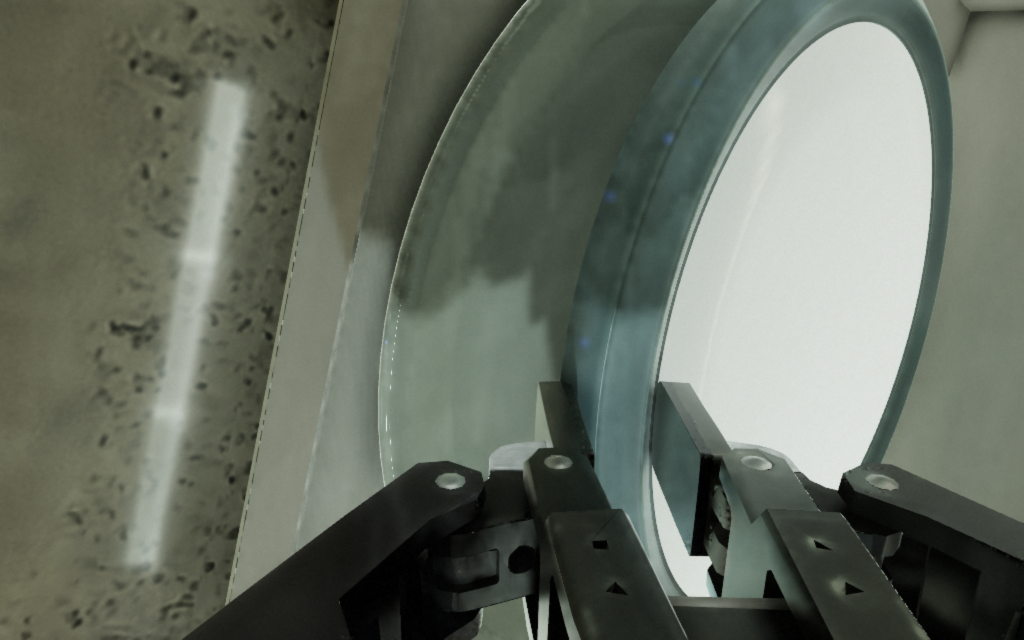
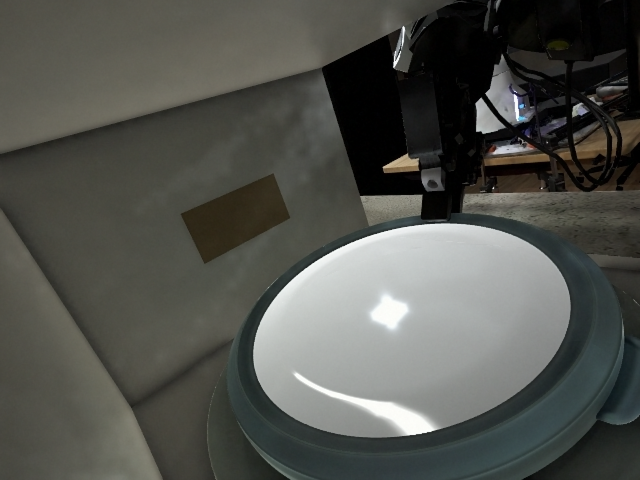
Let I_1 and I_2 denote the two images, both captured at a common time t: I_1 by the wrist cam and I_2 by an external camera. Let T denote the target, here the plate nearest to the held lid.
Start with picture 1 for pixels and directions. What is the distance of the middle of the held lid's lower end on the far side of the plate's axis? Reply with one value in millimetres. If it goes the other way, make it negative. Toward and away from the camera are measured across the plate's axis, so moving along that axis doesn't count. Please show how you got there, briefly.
Picture 1: leading end at (784, 309), plate at (720, 318)
Picture 2: leading end at (403, 315), plate at (401, 335)
Let g be the gap along the axis, d the offset away from picture 1's camera, and s the offset downward in picture 1
s ≈ -9.5 mm
In picture 1 it looks 17.9 mm out along the axis: 0.85 g + 0.53 d + 0.01 s = 17.9
In picture 2 it looks 11.2 mm out along the axis: 0.81 g - 0.35 d + 0.48 s = 11.2
Solving: g = 20.2 mm, d = 1.6 mm
Answer: 1.6

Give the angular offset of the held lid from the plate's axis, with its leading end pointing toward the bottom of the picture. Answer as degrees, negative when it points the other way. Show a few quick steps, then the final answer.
Leading end at (784, 309)
10 mm back along its center line: (814, 315)
If it were straight, that would be at (812, 317)
The difference has a component of 2.1 px toward the top of the picture
At about 3.16 px/mm, that's 2.1 / 3.16 = 0.7 mm
Its tail end leans asin(0.7 / 10) = 4° that way, so its leading end points toward the bottom of the picture
Answer: 4

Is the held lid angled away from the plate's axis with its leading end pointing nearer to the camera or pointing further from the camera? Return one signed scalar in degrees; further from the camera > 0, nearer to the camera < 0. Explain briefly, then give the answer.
Leading end at (784, 309)
10 mm back along its center line: (814, 315)
If it were straight, that would be at (812, 317)
The difference has a component of 1.1 px further from the camera
At about 1.46 px/mm, that's 1.1 / 1.46 = 0.8 mm
Its tail end leans asin(0.8 / 10) = 5° that way, so its leading end points nearer to the camera
Answer: -5
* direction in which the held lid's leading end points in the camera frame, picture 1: [-0.70, -0.23, 0.68]
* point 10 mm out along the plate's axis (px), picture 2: (397, 323)
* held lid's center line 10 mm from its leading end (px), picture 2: (399, 303)
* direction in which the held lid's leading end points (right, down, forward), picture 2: [0.34, 0.85, 0.41]
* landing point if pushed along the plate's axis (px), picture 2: (410, 341)
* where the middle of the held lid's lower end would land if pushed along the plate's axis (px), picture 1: (732, 293)
